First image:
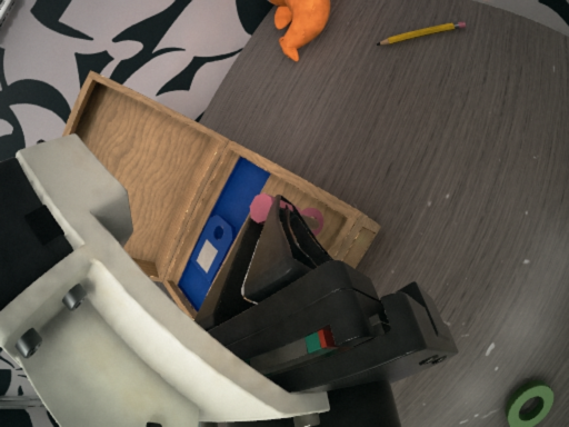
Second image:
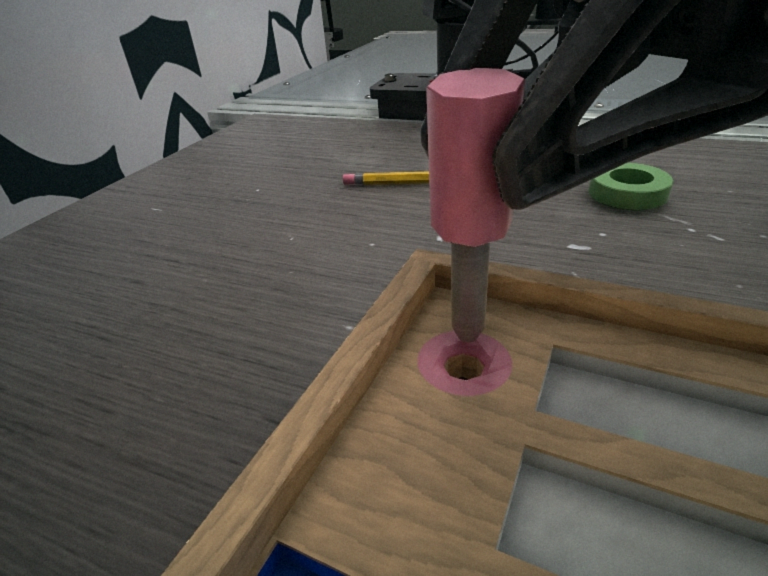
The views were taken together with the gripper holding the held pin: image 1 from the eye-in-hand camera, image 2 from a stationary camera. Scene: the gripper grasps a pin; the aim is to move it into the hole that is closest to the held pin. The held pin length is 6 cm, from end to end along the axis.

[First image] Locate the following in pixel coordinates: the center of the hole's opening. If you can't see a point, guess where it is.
(309, 222)
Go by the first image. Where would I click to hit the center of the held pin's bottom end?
(316, 225)
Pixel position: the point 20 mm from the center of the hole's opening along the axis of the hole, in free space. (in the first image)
(296, 218)
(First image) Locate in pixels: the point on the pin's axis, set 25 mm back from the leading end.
(297, 219)
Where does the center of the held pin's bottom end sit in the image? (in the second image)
(467, 335)
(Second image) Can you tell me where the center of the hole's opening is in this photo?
(464, 360)
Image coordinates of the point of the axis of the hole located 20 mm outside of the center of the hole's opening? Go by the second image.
(466, 291)
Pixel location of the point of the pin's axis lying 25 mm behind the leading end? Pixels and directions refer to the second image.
(470, 252)
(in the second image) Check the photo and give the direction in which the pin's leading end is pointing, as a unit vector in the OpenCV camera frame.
[0.09, 0.76, 0.64]
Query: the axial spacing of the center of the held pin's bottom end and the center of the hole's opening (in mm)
2
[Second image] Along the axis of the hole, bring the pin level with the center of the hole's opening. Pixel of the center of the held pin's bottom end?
(467, 341)
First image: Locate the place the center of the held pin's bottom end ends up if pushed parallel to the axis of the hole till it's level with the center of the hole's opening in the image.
(317, 225)
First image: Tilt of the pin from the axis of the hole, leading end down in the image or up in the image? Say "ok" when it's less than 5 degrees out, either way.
ok
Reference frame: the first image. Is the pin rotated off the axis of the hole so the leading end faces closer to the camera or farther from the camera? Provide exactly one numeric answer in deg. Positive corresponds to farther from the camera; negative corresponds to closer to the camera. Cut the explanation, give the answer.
-5
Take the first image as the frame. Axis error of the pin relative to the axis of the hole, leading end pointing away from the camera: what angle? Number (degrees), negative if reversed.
-5
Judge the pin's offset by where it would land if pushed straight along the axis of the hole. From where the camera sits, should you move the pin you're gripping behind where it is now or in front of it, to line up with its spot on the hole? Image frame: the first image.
Behind
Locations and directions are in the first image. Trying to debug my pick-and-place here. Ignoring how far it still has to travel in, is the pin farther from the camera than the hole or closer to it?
Closer
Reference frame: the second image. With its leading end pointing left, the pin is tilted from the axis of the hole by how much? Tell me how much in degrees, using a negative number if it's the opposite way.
0
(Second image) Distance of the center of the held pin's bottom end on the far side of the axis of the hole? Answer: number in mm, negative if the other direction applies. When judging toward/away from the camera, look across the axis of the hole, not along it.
+7
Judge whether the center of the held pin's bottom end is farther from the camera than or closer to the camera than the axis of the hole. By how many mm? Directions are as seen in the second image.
7 mm farther
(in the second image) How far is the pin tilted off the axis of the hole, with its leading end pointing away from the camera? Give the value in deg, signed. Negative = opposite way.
+5
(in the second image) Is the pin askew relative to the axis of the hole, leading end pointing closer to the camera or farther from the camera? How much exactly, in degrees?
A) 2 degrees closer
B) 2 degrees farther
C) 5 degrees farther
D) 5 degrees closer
C
